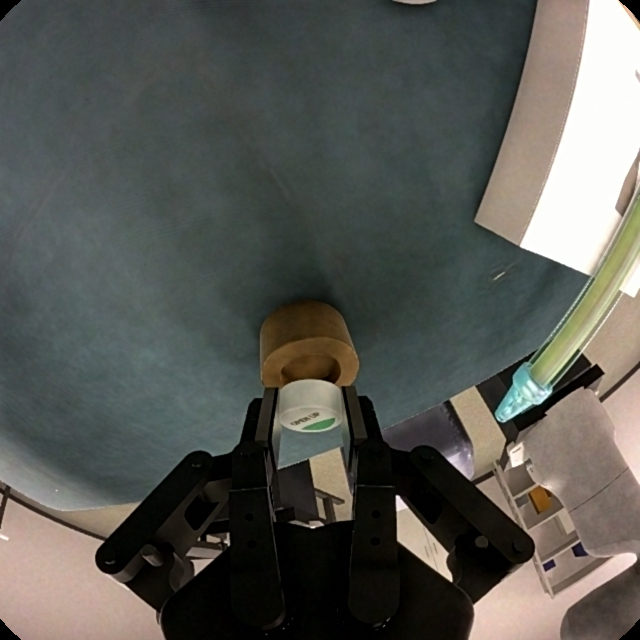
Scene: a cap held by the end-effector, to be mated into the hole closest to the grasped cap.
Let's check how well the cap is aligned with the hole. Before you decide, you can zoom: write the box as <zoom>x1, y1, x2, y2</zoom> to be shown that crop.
<zoom>260, 320, 390, 450</zoom>
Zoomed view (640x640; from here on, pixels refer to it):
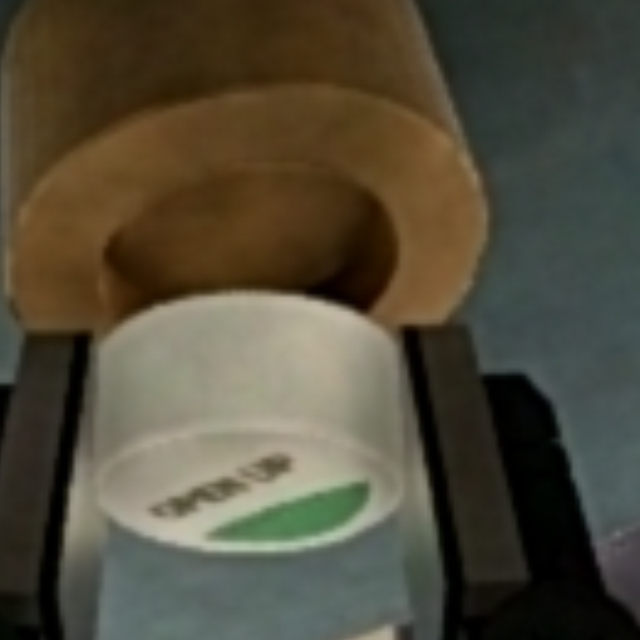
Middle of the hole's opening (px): (250, 271)
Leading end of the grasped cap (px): (248, 372)
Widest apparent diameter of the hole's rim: 303 px
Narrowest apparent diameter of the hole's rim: 199 px
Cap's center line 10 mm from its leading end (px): (248, 460)
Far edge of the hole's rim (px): (266, 362)
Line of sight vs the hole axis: 49°
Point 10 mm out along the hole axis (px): (264, 344)
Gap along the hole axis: 12.0 mm
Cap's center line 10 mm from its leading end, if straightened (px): (263, 452)
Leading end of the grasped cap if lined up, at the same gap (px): (267, 359)
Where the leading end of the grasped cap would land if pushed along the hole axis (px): (232, 283)
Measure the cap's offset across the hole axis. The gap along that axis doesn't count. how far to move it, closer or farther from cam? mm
closer, 1.5 mm
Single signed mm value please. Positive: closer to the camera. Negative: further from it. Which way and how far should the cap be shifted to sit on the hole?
1.5
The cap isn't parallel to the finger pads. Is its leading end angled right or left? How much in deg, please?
1° right
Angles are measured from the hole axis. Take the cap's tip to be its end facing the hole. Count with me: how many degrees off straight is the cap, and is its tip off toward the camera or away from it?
8 degrees, toward the camera.
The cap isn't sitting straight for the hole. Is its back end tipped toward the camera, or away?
Away
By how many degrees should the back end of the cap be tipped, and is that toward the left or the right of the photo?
9°, toward the right.
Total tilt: 12°
